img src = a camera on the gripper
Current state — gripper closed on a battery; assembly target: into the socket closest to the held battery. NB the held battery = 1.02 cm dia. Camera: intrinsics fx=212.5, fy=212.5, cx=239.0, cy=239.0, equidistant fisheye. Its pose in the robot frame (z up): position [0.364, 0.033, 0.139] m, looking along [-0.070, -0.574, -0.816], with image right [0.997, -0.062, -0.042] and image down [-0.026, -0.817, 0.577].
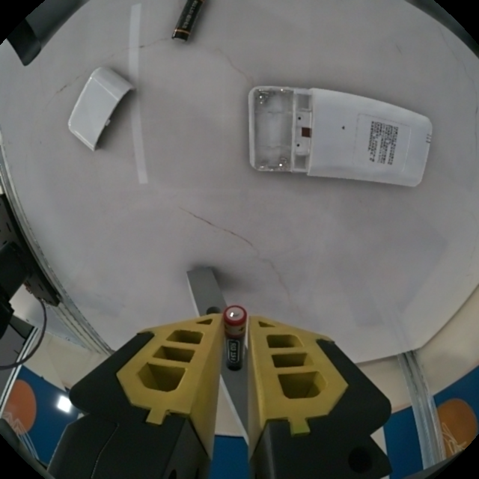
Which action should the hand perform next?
Swing the battery's tail end 4° towards the camera, pivoting on its leading end. Move the battery 1.5 mm away from the camera. Then push it straight in.

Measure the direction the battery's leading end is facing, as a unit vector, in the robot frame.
[-0.07, -0.99, 0.07]

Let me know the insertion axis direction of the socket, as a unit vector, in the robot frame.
[-0.10, -1.00, 0.00]

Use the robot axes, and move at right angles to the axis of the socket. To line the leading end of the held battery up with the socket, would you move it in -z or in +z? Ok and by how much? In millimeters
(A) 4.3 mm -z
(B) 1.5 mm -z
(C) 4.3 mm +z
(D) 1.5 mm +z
B

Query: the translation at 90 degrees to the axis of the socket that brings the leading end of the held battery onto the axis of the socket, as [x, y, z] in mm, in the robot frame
[-0.1, 0.0, -1.5]

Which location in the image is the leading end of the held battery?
(235, 358)

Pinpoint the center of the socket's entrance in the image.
(234, 363)

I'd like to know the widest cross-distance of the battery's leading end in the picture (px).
18 px

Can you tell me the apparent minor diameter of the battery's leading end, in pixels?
15 px

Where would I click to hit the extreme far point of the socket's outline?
(235, 355)

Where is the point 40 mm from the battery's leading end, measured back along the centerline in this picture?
(235, 318)

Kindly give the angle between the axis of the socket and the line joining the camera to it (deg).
21°

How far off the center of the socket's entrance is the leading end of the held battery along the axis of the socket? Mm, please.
10.8 mm
